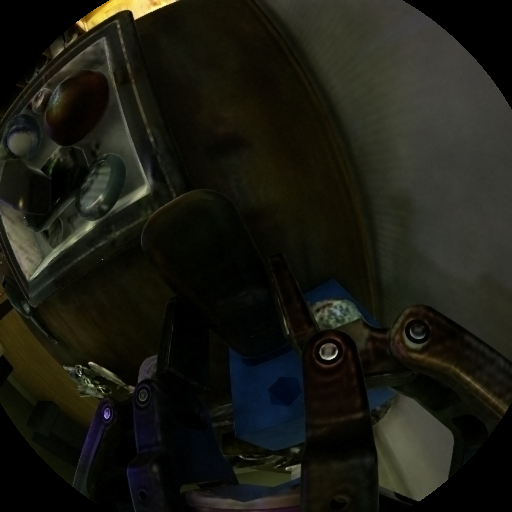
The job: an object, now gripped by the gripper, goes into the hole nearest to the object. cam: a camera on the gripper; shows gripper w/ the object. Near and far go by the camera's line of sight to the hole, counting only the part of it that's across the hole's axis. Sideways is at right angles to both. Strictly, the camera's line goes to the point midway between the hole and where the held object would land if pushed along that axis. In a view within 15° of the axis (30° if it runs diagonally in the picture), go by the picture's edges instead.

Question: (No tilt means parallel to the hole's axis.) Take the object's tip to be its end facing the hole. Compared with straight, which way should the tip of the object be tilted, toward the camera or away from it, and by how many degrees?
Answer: Toward the camera, 12°
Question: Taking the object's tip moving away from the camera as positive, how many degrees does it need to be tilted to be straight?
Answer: -12°
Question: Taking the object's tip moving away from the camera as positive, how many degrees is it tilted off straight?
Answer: 12°
